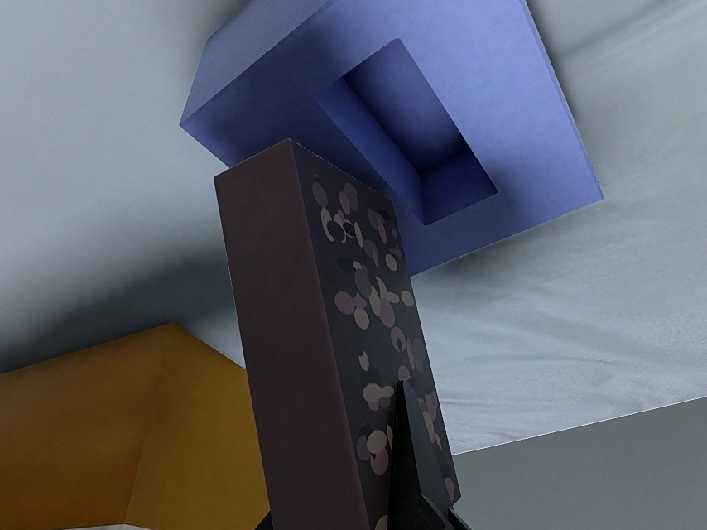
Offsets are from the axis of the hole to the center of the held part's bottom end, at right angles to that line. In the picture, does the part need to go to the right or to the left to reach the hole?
It needs to go to the right.

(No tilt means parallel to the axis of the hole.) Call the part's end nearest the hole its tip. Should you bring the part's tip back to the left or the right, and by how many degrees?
The right, 12°

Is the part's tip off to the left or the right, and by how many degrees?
The left, 12°

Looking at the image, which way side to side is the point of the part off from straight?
Left

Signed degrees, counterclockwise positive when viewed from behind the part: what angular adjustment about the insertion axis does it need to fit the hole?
+5

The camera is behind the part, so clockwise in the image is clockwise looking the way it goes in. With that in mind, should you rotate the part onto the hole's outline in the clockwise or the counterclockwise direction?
Rotate it in the counterclockwise direction.

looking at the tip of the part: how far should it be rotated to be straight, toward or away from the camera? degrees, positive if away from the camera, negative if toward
+25°

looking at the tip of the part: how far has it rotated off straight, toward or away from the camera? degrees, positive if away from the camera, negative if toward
-25°
